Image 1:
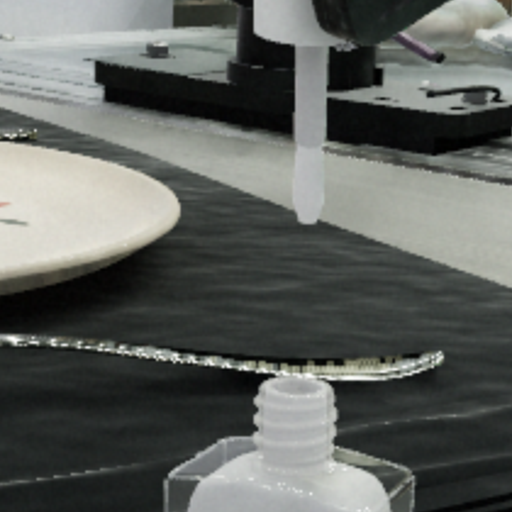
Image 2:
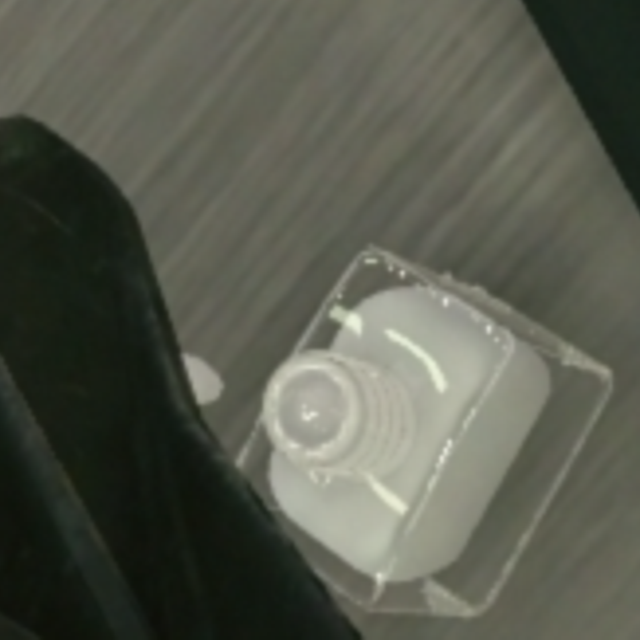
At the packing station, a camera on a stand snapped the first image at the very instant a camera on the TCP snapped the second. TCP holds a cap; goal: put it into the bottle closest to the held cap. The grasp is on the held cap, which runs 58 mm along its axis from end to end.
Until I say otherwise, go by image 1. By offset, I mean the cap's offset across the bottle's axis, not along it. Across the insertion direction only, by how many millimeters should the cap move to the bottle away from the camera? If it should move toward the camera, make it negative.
-2.1 mm
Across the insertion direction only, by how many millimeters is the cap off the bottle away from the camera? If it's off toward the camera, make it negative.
+2.1 mm
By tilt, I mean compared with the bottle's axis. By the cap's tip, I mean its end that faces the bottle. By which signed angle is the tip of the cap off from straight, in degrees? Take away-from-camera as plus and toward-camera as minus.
+8°
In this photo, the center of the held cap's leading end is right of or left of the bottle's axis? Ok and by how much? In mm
0.4 mm right
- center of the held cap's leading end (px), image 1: (307, 221)
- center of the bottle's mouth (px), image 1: (296, 385)
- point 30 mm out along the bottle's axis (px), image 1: (307, 180)
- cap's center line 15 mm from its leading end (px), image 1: (310, 118)
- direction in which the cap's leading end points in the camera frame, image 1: [-0.06, 0.93, 0.36]
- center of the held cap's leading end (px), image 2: (212, 387)
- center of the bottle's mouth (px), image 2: (308, 408)
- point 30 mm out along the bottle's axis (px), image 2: (158, 371)
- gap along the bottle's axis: 23.7 mm
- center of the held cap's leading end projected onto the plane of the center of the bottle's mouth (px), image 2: (327, 415)
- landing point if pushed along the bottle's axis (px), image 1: (299, 381)
